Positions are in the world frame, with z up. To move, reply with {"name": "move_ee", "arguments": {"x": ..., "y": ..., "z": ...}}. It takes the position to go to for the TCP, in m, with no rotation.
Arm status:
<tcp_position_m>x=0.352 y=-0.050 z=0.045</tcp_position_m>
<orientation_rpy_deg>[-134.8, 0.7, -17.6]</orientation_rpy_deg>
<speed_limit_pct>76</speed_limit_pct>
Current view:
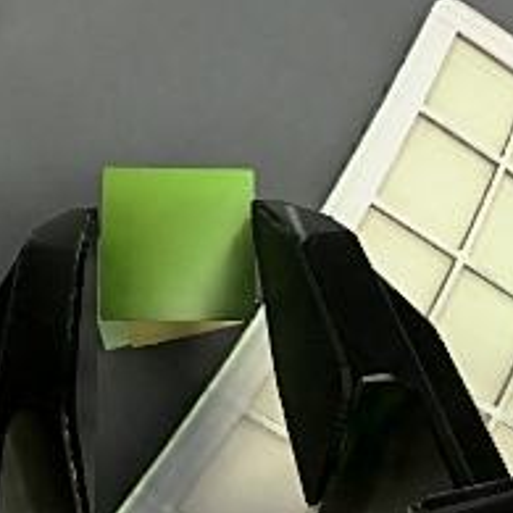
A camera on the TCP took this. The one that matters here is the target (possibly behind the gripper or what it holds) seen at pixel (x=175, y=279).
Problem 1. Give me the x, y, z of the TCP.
x=0.352 y=-0.050 z=0.045
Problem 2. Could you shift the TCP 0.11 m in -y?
{"name": "move_ee", "arguments": {"x": 0.352, "y": -0.160, "z": 0.045}}
